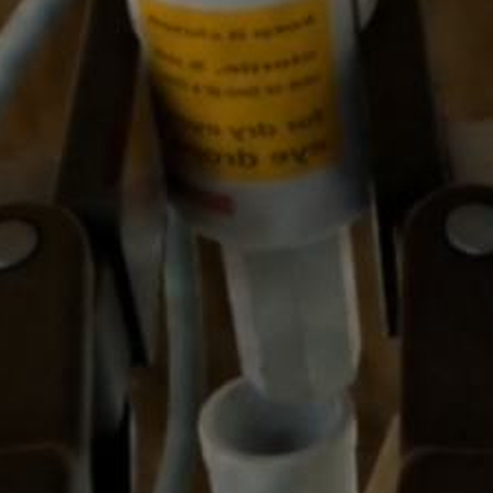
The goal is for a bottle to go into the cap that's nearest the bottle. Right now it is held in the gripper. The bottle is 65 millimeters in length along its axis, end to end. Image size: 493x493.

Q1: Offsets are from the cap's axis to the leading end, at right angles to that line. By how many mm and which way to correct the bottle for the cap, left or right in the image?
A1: 3.9 mm left
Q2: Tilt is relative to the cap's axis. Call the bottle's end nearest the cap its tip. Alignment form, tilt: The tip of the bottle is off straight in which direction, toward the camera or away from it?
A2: The tip is off straight by 15° away from the camera.
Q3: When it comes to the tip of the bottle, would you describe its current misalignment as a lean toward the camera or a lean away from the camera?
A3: Away
